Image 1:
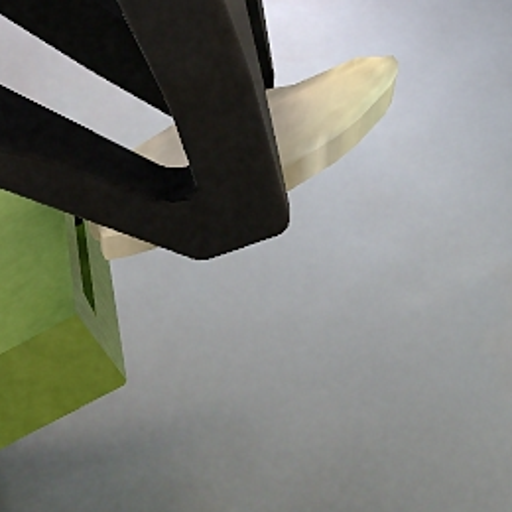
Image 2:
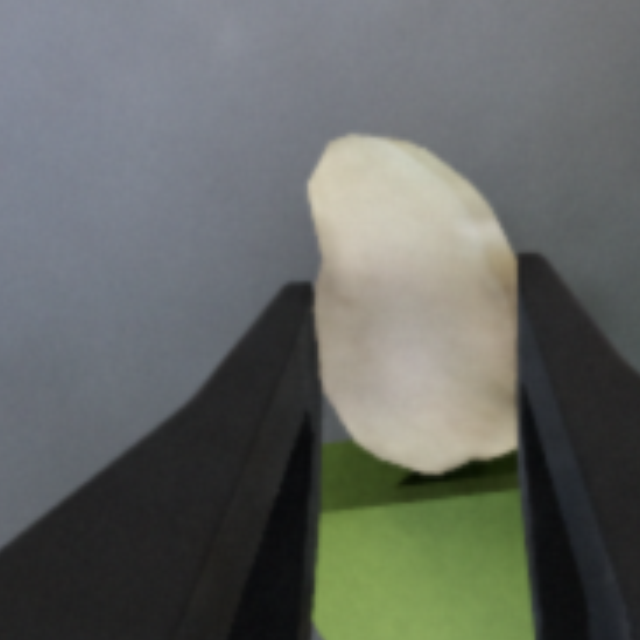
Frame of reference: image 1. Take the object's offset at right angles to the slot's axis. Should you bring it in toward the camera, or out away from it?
In toward the camera

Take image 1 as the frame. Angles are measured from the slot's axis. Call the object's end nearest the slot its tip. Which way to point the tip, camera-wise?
Toward the camera.

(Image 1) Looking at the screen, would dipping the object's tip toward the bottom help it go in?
Yes

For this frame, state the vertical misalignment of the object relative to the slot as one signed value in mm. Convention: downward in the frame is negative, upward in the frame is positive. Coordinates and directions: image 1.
+4.2 mm

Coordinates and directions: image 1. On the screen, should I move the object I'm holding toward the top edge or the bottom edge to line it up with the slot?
bottom
